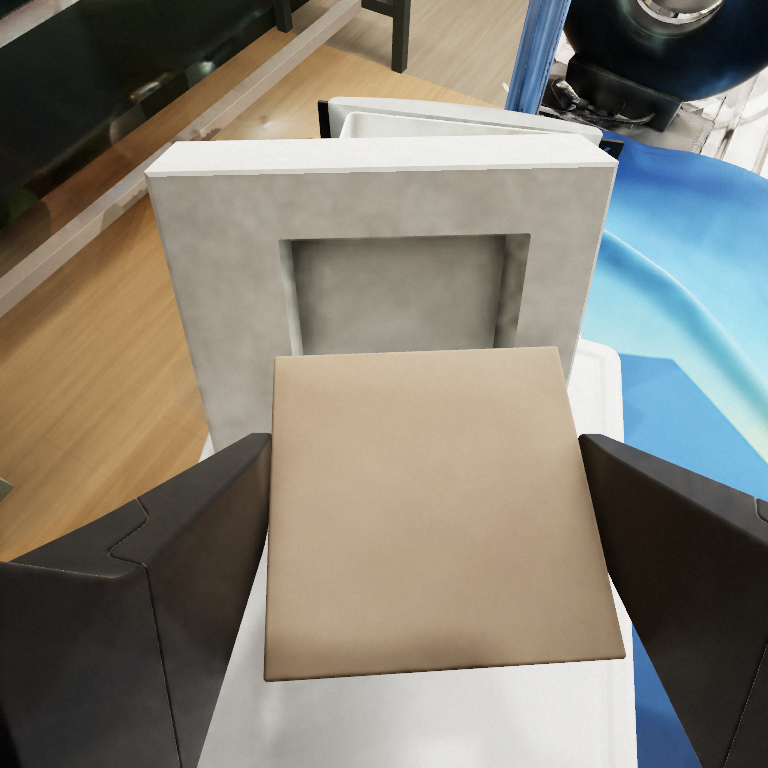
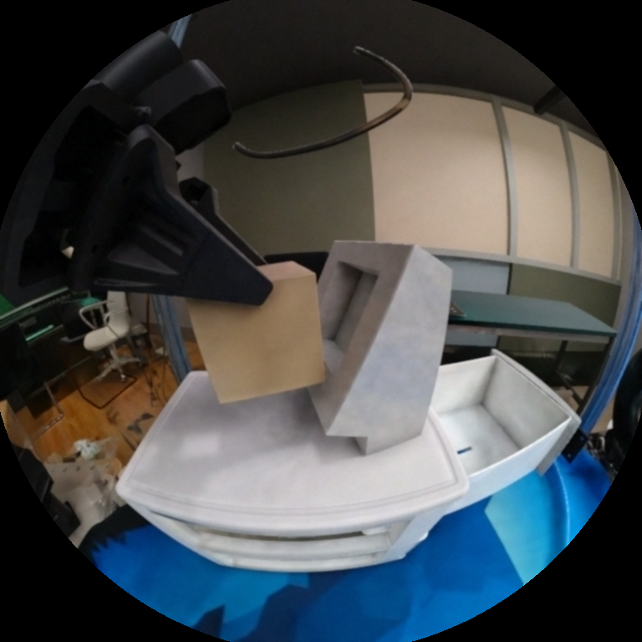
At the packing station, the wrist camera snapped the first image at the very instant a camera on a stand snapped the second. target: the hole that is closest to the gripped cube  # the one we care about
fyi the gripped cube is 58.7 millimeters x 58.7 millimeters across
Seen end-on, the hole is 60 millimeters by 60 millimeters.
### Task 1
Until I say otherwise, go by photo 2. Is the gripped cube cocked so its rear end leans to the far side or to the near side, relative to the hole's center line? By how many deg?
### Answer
Far side, 5°
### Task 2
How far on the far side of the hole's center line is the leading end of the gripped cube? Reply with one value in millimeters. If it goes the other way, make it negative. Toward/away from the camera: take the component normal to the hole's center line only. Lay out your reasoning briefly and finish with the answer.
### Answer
Photo 2: leading end at (307, 314), hole at (337, 309)
Photo 1: leading end at (408, 408), hole at (404, 344)
Let g be the gap along the axis, d the offset away from photo 2's camera, and s the offset downward in photo 2
s ≈ 8.2 mm
In photo 2 it looks 16.0 mm out along the axis: 0.91 g + 0.41 d - 0.01 s = 16.0
In photo 1 it looks -1.1 mm across the axis (right is positive): -1.0 d + 0.07 s = -1.1
Solving: g = 16.9 mm, d = 1.7 mm
=> +1.7
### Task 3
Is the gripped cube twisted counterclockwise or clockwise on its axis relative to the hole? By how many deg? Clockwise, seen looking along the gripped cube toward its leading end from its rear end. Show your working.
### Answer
Across its leading end, its midline runs from (301, 265) to (312, 356)
Matched to the hole, that would run from (301, 265) to (312, 357)
So it's rolled about 1° clockwise
=> Clockwise, 1°
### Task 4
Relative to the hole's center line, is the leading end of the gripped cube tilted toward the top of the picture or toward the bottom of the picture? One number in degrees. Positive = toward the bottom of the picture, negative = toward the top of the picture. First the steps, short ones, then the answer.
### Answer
Leading end at (307, 314)
50 mm back along its center line: (224, 330)
If it were straight, that would be at (225, 289)
The difference has a component of 40.5 px toward the bottom of the picture
At about 1.76 px/mm, that's 40.5 / 1.76 = 23.0 mm
Its rear end leans asin(23.0 / 50) = 27° that way, so its leading end points toward the top of the picture
=> -27
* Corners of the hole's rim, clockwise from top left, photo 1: (277, 239), (531, 233), (502, 426), (302, 433)
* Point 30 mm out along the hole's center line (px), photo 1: (413, 415)
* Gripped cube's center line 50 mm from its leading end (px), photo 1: (426, 623)
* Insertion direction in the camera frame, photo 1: [-0.04, -0.59, 0.81]
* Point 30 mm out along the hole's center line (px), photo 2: (291, 294)
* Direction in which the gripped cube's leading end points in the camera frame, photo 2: [0.95, -0.19, 0.24]
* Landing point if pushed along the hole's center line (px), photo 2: (331, 322)
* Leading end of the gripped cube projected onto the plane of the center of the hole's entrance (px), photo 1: (403, 370)
